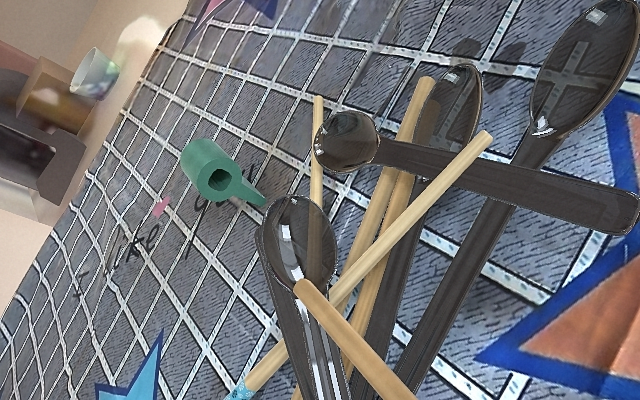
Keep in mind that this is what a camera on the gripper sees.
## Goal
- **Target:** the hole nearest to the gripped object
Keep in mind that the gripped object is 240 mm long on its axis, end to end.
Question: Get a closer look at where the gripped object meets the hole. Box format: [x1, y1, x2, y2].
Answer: [140, 110, 370, 340]
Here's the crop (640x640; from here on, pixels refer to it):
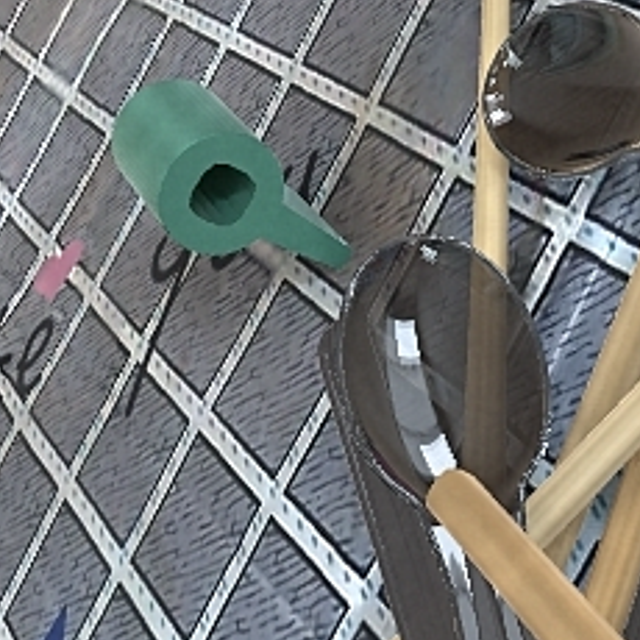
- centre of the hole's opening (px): (222, 195)
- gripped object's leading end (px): (449, 490)
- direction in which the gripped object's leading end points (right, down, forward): [-0.43, -0.33, 0.84]
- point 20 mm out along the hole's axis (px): (254, 232)
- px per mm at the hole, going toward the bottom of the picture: 4.4
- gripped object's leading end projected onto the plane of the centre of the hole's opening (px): (196, 190)
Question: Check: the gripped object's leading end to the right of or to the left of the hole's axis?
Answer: left
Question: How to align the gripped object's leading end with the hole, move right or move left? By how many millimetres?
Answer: right, 5.4 mm
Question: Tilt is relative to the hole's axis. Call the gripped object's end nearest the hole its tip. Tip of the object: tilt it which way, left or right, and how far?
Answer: 2° to the left
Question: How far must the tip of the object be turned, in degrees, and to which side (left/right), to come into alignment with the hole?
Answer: 2 degrees, left
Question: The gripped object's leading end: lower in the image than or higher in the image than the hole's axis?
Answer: higher
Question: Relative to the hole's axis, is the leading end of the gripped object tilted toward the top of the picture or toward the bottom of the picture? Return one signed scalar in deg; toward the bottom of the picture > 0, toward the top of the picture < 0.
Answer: 4
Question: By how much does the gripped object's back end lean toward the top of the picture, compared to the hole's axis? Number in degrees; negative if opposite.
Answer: 4
